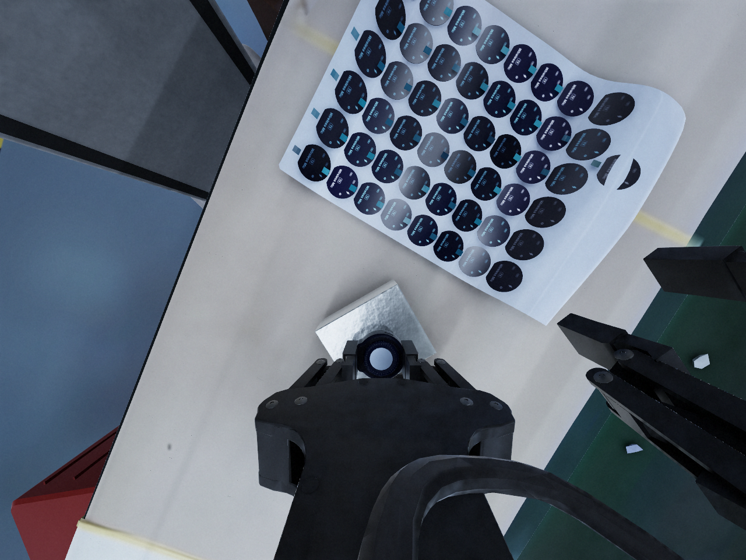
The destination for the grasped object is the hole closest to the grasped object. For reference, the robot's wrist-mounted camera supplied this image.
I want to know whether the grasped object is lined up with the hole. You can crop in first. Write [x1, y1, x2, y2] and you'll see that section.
[330, 300, 430, 400]
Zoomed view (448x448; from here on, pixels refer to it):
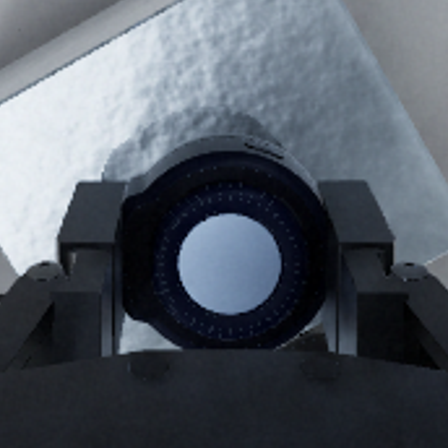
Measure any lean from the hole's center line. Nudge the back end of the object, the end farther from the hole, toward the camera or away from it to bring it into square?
Away from it
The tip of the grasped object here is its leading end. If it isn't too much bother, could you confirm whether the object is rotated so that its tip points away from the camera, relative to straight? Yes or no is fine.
Yes
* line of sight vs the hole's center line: 23°
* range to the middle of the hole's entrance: 17.6 cm
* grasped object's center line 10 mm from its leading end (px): [222, 258]
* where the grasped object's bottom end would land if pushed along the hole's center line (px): [215, 180]
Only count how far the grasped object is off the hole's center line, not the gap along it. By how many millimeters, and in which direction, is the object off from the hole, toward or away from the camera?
3.2 mm toward the camera
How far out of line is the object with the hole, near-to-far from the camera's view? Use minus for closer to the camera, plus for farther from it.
-3.2 mm
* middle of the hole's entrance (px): [199, 200]
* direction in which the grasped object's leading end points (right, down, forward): [0.00, -0.06, 1.00]
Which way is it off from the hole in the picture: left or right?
Right
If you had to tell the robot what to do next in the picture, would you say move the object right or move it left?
I'd say move it left.
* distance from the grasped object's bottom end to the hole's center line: 4.3 mm
